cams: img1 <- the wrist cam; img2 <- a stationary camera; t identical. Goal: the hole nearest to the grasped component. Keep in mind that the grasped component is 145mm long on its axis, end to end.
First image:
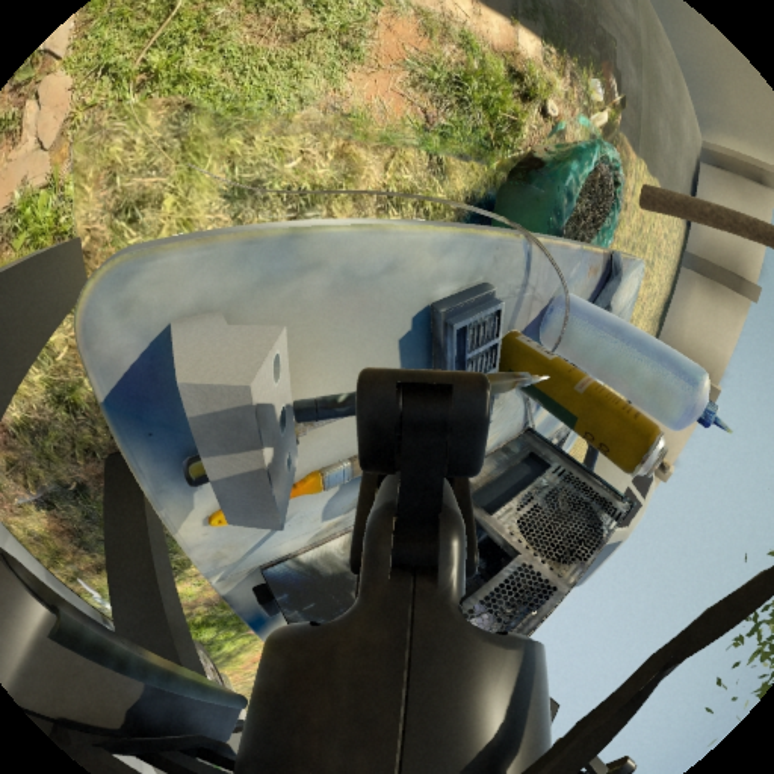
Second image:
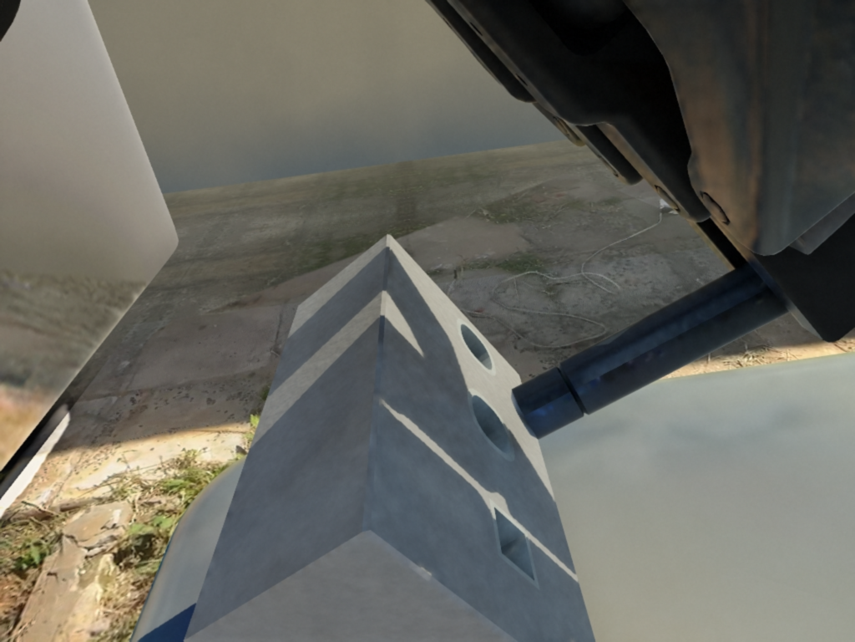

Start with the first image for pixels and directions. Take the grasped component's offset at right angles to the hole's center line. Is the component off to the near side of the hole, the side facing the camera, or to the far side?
far

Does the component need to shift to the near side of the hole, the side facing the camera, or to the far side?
near

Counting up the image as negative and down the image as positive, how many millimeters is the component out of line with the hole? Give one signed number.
-4.2 mm

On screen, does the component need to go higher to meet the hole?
No

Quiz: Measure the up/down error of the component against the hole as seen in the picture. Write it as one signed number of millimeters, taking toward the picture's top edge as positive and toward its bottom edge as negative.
+4.2 mm

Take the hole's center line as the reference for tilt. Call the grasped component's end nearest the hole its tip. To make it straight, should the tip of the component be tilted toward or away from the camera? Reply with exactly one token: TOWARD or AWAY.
AWAY

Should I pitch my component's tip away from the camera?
Yes.

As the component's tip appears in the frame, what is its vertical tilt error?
Tip tilted down
